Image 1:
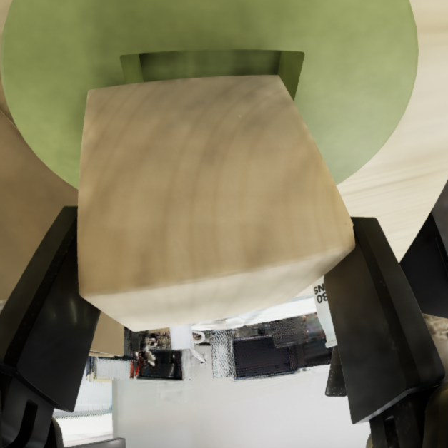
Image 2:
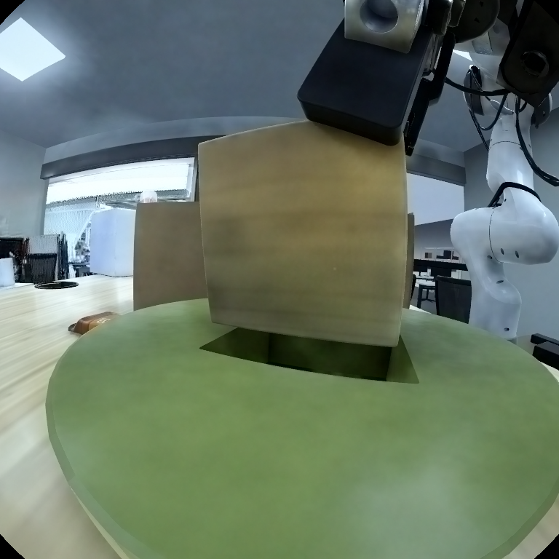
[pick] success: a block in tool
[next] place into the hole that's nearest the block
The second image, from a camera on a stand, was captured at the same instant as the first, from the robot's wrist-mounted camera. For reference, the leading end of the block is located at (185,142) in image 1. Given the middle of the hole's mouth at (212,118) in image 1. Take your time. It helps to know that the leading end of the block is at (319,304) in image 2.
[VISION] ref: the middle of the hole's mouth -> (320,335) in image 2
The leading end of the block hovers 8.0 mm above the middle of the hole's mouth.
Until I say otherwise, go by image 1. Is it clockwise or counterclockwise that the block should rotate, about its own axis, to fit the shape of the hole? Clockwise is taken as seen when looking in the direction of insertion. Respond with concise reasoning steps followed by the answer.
Across its leading end, its midline runs from (105,152) to (261,135)
Matched to the hole, that would run from (106,156) to (262,131)
So it's rolled about 4° clockwise
Answer: counterclockwise
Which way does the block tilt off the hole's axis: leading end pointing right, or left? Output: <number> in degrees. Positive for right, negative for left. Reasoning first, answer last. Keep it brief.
Leading end at (185,142)
50 mm back along its center line: (218,301)
If it were straight, that would be at (184,303)
The difference has a component of 33.9 px right
At about 4.25 px/mm, that's 33.9 / 4.25 = 8.0 mm
Its tail end leans asin(8.0 / 50) = 9° that way, so its leading end points left
Answer: -9
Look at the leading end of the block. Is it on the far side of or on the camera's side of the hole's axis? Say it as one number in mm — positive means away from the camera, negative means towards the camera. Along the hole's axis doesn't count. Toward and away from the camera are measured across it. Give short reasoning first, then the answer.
Image 1: leading end at (185,142), hole at (212,118)
Image 2: leading end at (319,304), hole at (320,335)
Let g be the gap along the axis, d the offset away from image 1's camera, and s the offset to the right in image 1
s ≈ -8.9 mm
In image 1 it looks 7.0 mm out along the axis: 0.67 g + 0.74 d + 0.05 s = 7.0
In image 2 it looks 10.4 mm out along the axis: 0.95 g + 0.05 d - 0.3 s = 10.4
Solving: g = 8.0 mm, d = 2.8 mm
Answer: +2.8
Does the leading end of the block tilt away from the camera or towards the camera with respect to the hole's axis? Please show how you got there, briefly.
If it were straight, the block would be seen about 47° from end-on
It's seen about 49° from end-on
Its tail end leans 49 - 47 = 2° away from the camera, so its leading end points towards the camera
Answer: towards
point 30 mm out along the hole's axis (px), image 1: (217,194)
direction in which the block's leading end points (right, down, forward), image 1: [-0.22, -0.84, 0.50]
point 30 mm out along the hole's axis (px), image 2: (327,236)
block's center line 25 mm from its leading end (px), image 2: (318,228)
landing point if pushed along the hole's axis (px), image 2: (317,327)
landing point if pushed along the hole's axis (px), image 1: (185,125)
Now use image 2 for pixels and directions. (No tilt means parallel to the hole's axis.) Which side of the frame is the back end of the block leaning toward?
Left
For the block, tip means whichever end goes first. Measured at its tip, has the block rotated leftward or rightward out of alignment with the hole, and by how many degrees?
Rightward, 4°
